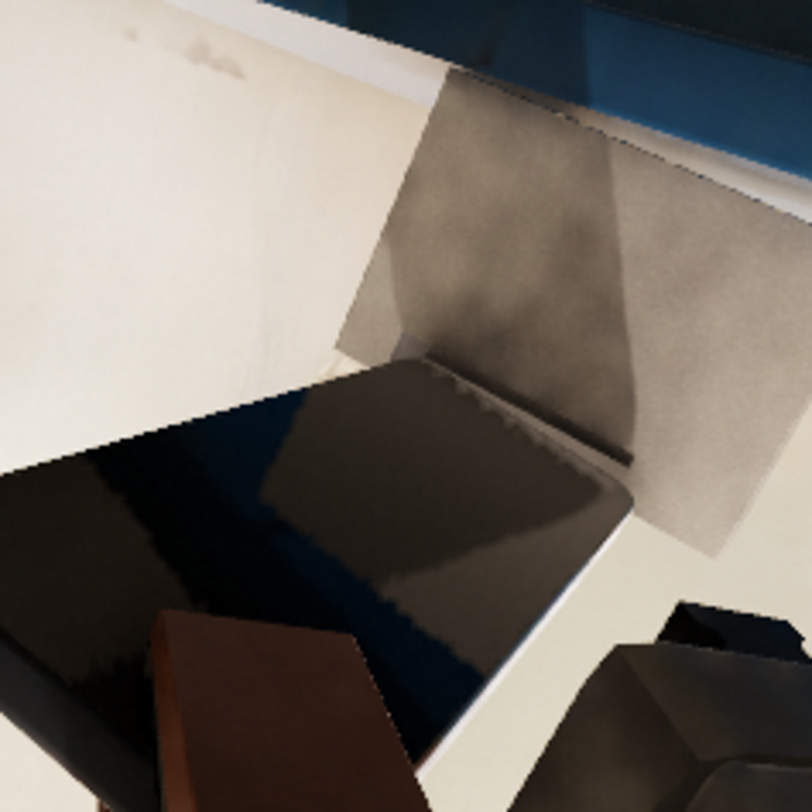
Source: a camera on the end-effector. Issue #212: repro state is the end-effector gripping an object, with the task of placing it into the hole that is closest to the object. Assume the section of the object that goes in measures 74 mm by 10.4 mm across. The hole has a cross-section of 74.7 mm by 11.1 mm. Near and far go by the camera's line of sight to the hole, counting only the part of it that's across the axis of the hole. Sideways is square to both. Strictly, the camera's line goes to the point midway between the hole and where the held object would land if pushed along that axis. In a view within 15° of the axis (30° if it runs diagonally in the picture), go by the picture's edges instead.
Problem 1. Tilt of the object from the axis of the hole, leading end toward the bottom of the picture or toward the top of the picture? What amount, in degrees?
Up, 1°
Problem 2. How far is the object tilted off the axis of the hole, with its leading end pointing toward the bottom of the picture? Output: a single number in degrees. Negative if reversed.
-1
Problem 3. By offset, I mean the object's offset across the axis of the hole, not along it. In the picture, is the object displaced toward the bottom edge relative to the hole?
Yes
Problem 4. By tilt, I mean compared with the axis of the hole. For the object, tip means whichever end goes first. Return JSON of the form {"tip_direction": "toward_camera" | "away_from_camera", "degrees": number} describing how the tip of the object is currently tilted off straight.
{"tip_direction": "toward_camera", "degrees": 3}
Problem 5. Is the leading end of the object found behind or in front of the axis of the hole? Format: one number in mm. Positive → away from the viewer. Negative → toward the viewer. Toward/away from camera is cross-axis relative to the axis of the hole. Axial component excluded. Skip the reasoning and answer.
-0.5
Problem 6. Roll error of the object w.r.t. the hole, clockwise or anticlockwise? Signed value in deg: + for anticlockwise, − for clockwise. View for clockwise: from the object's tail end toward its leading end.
-3
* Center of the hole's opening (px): (506, 408)
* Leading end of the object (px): (518, 436)
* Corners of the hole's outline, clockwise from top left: (402, 330), (635, 455), (617, 491), (387, 364)
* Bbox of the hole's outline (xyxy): [387, 330, 635, 491]
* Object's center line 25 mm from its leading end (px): (486, 456)
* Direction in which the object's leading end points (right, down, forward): [0.40, -0.15, 0.90]
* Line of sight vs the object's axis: 22°
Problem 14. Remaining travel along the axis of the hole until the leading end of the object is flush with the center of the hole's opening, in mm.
Hard to tell at this size: about 0 to 21 mm. A closer look would help.
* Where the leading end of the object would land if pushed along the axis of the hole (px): (521, 435)
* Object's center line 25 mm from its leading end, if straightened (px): (489, 452)
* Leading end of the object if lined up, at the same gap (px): (503, 409)
